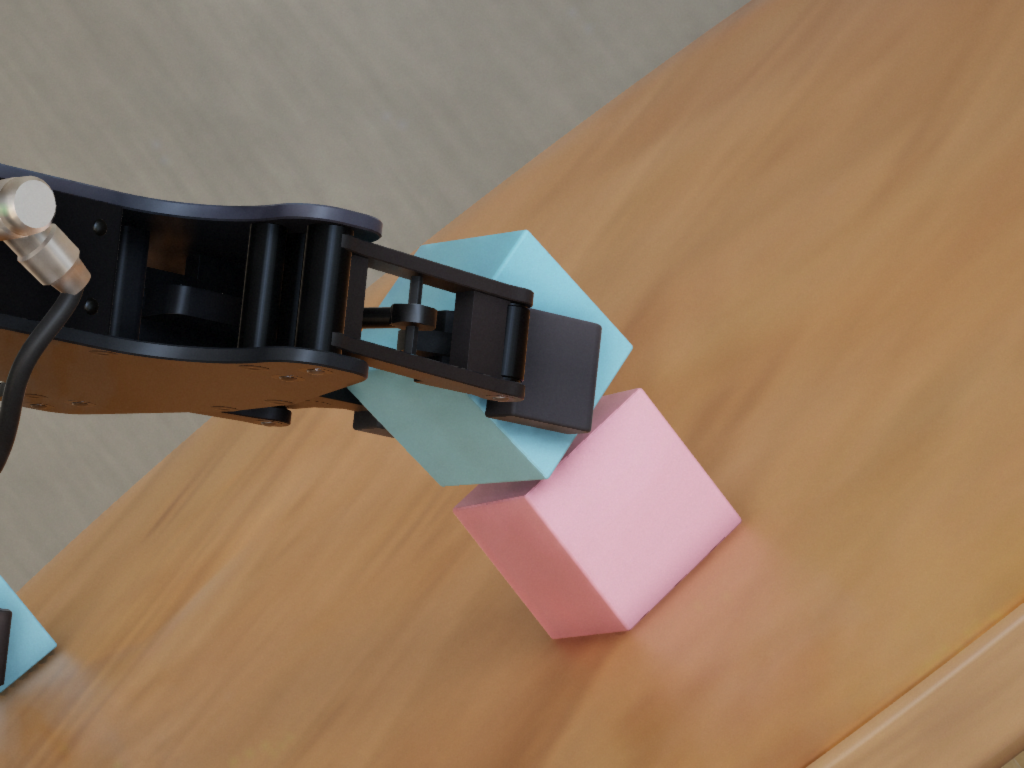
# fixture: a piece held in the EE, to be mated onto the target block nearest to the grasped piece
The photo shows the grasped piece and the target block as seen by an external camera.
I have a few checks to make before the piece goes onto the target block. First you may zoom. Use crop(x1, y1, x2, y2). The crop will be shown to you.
crop(410, 240, 780, 610)
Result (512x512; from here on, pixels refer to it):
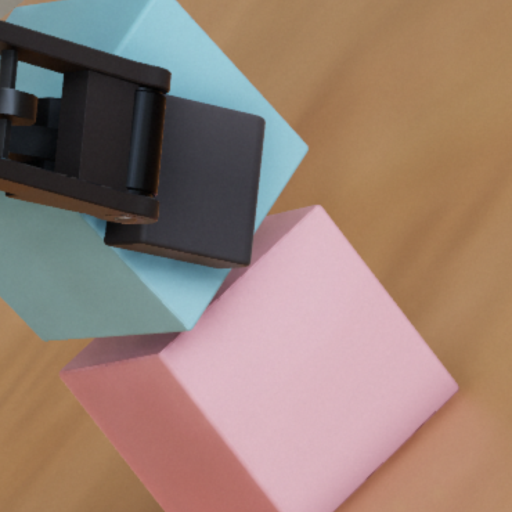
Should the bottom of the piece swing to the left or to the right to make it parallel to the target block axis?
Left
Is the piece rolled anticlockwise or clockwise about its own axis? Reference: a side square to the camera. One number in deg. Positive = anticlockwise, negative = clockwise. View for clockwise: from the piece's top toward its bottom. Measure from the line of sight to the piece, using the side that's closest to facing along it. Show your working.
Across its bottom, its midline runs from [116, 338] to [235, 156]
Square to the camera, that would run from [87, 329] to [265, 163]
So it's rolled about 29° anticlockwise
So: 29
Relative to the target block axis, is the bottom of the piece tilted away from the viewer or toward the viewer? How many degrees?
Away, 14 degrees
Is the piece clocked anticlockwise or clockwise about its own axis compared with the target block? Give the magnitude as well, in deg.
Anticlockwise, 7 degrees
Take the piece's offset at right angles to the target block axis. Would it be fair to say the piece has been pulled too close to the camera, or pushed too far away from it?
pulled
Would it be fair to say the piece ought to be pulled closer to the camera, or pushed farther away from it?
pushed
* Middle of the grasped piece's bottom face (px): [176, 246]
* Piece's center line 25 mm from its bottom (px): [51, 111]
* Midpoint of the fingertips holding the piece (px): [121, 198]
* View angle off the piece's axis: 64 degrees
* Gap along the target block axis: 6.4 mm
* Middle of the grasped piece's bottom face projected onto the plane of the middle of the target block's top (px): [207, 286]
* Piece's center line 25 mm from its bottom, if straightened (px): [55, 89]
